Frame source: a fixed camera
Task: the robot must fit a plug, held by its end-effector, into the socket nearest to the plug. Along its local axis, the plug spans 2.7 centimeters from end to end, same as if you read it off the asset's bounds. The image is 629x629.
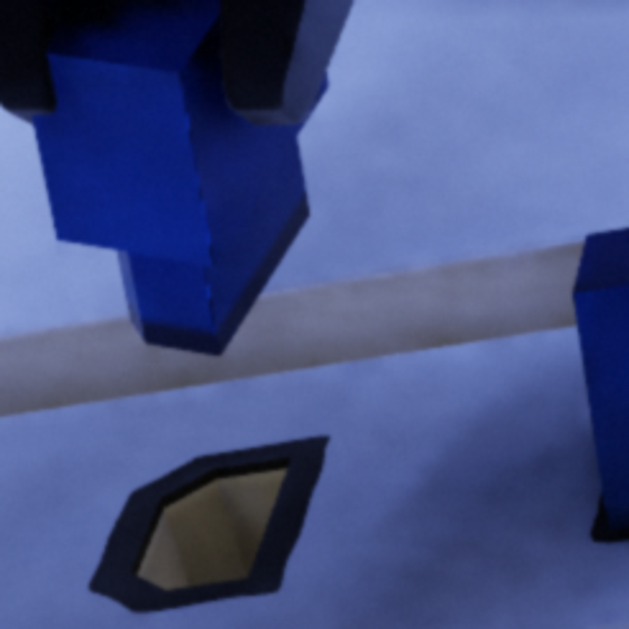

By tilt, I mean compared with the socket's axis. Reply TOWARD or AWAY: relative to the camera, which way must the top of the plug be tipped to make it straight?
AWAY

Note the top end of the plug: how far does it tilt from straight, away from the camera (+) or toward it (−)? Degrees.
-16°

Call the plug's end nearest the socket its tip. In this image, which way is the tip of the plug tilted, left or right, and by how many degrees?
Left, 5 degrees

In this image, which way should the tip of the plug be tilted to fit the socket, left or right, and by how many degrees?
Right, 5 degrees

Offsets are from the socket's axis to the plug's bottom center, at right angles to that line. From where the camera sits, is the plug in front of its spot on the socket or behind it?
in front

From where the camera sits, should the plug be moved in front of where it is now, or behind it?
behind
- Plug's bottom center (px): (216, 276)
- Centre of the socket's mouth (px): (212, 523)
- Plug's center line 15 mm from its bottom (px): (186, 109)
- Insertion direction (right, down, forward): [0.23, 0.85, 0.47]
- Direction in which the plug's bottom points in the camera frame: [0.09, 0.73, 0.68]
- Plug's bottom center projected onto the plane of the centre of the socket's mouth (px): (288, 516)
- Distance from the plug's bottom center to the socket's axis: 6.3 mm
